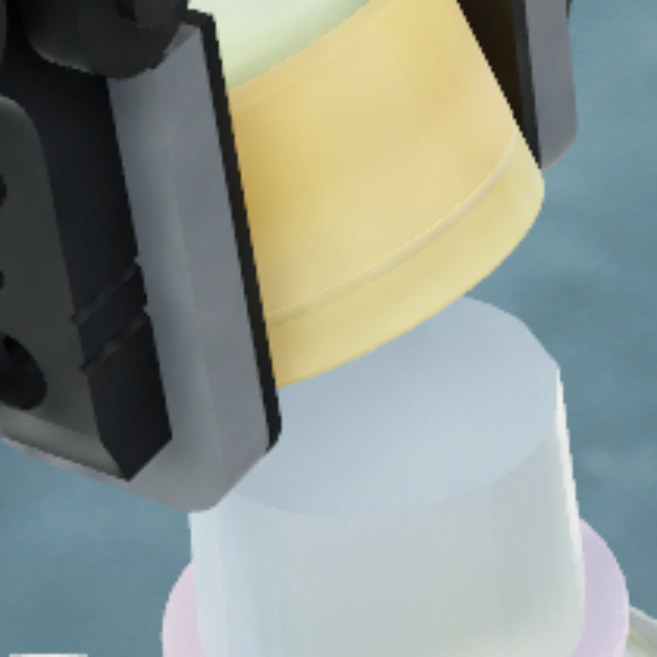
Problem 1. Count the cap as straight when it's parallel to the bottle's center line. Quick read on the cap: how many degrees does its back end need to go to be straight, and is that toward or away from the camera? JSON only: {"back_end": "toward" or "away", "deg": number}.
{"back_end": "toward", "deg": 13.8}

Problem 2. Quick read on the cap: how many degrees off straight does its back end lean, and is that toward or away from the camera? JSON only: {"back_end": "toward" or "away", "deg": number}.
{"back_end": "away", "deg": 13.8}

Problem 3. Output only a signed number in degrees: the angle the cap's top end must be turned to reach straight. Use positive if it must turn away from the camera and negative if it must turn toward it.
-13.8

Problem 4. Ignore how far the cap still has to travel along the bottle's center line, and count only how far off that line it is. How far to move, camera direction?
1.7 mm toward the camera.

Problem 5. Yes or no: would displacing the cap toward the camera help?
Yes

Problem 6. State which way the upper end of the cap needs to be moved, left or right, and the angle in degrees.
Right, 18.3 degrees

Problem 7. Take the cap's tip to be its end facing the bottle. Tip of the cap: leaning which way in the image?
Right

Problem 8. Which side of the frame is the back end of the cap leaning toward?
Left

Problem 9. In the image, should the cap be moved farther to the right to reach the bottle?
Yes
